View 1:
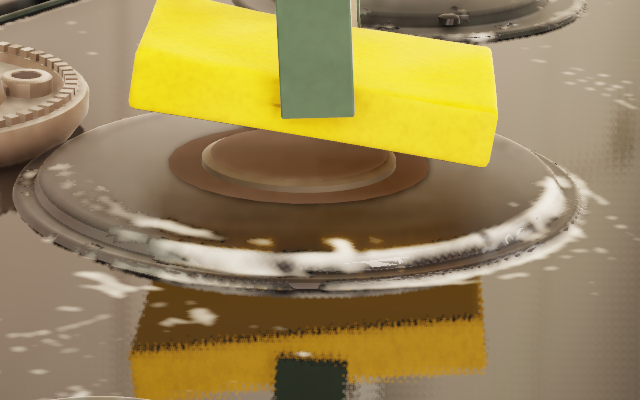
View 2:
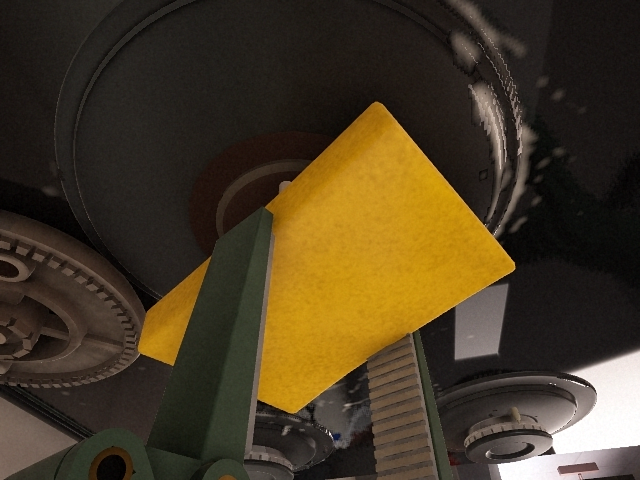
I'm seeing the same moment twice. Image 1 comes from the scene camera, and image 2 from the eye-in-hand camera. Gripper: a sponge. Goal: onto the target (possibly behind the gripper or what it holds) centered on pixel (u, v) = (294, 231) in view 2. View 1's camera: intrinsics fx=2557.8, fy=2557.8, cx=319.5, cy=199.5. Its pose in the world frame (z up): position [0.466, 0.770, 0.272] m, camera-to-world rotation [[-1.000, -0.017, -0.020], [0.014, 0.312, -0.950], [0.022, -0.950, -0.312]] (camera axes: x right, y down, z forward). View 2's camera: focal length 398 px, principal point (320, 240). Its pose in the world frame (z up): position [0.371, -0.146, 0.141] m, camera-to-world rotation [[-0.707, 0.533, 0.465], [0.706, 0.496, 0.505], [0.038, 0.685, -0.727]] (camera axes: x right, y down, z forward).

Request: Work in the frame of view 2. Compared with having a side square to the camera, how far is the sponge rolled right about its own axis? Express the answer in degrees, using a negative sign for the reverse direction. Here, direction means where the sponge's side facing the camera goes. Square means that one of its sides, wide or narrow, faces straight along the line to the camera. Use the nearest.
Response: -33
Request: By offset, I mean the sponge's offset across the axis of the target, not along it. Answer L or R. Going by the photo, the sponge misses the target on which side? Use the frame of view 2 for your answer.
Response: R
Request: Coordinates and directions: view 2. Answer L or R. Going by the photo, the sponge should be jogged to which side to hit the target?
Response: L
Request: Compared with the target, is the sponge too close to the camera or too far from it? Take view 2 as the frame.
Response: Too far
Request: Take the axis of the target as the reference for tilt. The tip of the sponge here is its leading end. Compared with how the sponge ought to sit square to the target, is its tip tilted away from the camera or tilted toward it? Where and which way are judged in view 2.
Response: Away from the camera
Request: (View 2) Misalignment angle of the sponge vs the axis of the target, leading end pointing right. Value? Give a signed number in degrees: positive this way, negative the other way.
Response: -6
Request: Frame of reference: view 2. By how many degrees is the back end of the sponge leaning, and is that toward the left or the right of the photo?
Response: 6°, toward the right.
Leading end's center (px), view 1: (312, 104)
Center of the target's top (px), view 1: (299, 152)
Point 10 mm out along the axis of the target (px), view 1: (299, 124)
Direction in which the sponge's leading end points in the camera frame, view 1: [-0.16, 0.93, 0.32]
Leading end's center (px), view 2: (321, 273)
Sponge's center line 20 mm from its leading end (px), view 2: (329, 310)
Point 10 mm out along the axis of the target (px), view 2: (294, 247)
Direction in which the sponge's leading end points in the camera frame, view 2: [-0.15, -0.61, 0.78]
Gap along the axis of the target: 20.3 mm
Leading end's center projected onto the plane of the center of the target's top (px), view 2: (319, 238)
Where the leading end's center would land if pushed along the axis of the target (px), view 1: (311, 162)
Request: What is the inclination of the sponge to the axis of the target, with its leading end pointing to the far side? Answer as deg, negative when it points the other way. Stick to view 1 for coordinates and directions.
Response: 1
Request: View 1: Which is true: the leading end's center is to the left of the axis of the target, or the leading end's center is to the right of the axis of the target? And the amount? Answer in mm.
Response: Right, 4.3 mm
